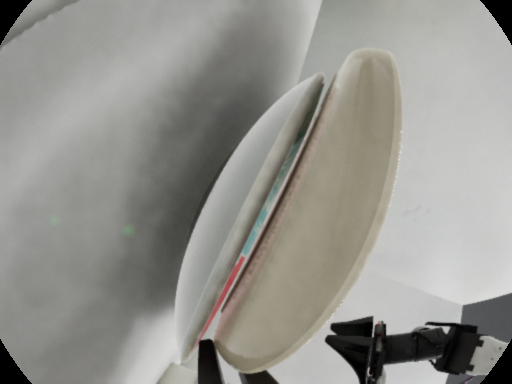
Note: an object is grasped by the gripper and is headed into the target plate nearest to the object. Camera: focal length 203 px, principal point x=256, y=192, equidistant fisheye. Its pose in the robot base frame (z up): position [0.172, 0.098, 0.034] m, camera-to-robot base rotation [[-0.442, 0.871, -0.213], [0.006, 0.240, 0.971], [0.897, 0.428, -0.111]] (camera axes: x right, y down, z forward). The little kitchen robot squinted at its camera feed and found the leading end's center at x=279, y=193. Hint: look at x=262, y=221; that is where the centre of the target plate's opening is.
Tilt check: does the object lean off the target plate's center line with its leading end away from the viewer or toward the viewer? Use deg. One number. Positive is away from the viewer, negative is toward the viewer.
0

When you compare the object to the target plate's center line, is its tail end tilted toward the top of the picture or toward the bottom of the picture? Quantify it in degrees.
0°

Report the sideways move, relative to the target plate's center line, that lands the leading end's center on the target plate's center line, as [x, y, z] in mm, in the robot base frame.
[20.2, 21.7, 0.0]

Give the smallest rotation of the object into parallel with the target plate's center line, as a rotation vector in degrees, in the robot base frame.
[0, 0, 0]

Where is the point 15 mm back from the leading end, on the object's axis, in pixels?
x=299, y=203

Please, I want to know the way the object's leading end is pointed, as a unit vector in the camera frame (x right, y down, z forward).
[-0.89, -0.43, 0.11]

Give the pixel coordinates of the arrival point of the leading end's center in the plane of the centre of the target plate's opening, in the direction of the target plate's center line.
x=276, y=191

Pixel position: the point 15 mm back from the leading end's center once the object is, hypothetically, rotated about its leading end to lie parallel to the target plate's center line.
x=299, y=203
